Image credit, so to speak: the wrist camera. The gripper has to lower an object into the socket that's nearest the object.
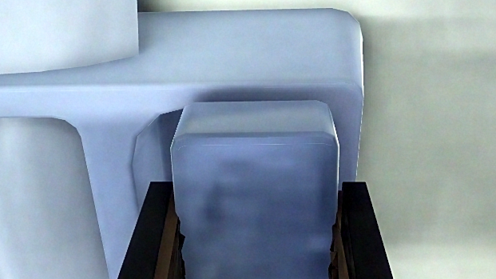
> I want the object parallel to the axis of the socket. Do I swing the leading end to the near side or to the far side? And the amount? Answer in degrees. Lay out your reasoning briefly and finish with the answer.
If it were straight, the object would be seen about 38° from end-on
It's seen about 27° from end-on
Its tail end leans 38 - 27 = 11° to the near side, so its leading end points to the far side
So: Near side, 11 degrees
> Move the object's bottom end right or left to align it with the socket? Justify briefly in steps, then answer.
Leading end at (257, 176), socket at (224, 195)
Gap along the axis ≈ 5.8 mm
Pushed straight in, it lands at (257, 158)
Its miss has a component of 31.3 px right
Scale that way ≈ 4.89 px/mm
Offset = 31.3 / 4.89 = 6.4 mm
So: Left
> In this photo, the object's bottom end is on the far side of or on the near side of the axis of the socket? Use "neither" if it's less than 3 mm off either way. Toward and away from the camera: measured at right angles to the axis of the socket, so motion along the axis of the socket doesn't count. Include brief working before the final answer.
Leading end at (257, 176), socket at (224, 195)
Gap along the axis ≈ 5.8 mm
Pushed straight in, it lands at (257, 158)
Its miss has a component of 37.8 px to the near side
Scale that way ≈ 3.85 px/mm
Offset = 37.8 / 3.85 = 9.8 mm
So: Near side
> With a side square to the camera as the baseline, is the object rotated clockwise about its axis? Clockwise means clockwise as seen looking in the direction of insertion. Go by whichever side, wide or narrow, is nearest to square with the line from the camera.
No
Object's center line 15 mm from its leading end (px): (256, 215)
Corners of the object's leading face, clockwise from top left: (181, 100), (330, 97), (327, 245), (192, 246)
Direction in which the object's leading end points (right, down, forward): [0.05, -0.39, 0.92]
